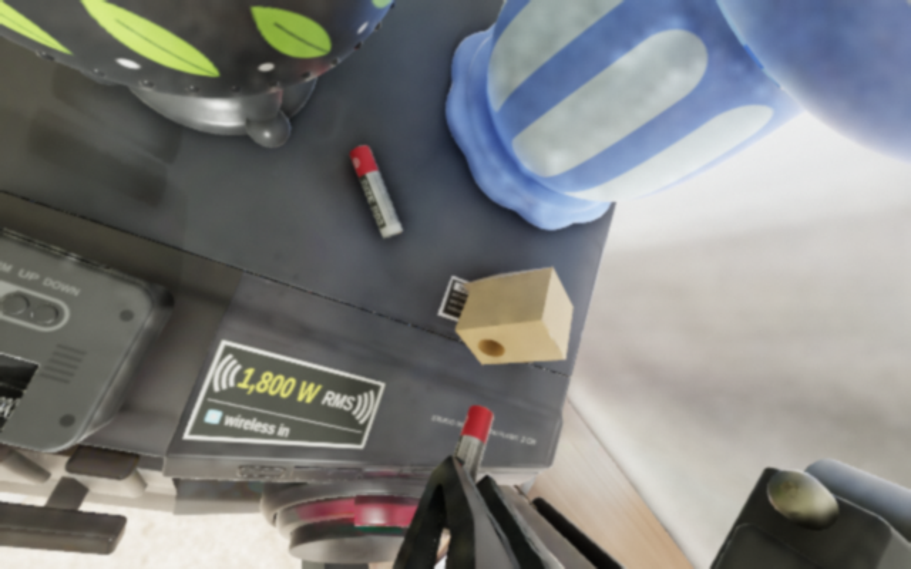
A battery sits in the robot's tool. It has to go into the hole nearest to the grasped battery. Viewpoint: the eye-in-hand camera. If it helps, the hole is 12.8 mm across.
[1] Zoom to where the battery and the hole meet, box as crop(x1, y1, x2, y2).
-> crop(390, 300, 600, 510)
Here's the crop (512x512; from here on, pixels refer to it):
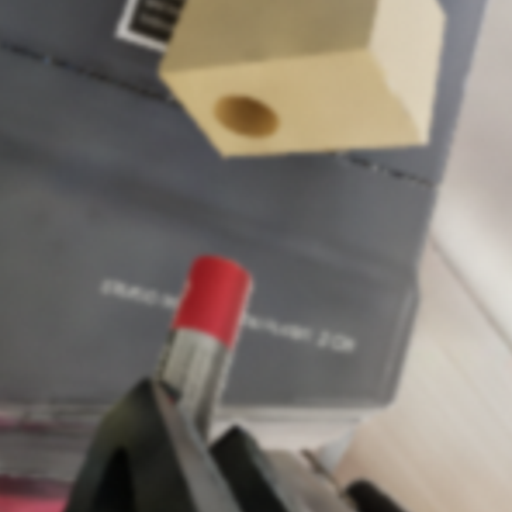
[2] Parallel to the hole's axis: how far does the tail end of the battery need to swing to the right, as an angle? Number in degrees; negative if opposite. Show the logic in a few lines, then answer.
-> Leading end at (225, 263)
20 mm back along its center line: (188, 383)
If it were straight, that would be at (191, 383)
The difference has a component of 2.9 px to the left
At about 6.68 px/mm, that's 2.9 / 6.68 = 0.4 mm
Its tail end leans asin(0.4 / 20) = 1° that way, so its leading end points to the right
Answer: 1
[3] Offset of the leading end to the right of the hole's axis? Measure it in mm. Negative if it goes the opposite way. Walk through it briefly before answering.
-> Leading end at (225, 263), hole at (245, 117)
Gap along the axis ≈ 28.4 mm
Pushed straight in, it lands at (264, 124)
Its miss has a component of 20.0 px to the right
Scale that way ≈ 5.45 px/mm
Offset = 20.0 / 5.45 = 3.7 mm
Answer: 3.7
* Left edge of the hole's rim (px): (212, 106)
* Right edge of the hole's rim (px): (279, 127)
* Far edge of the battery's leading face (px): (221, 275)
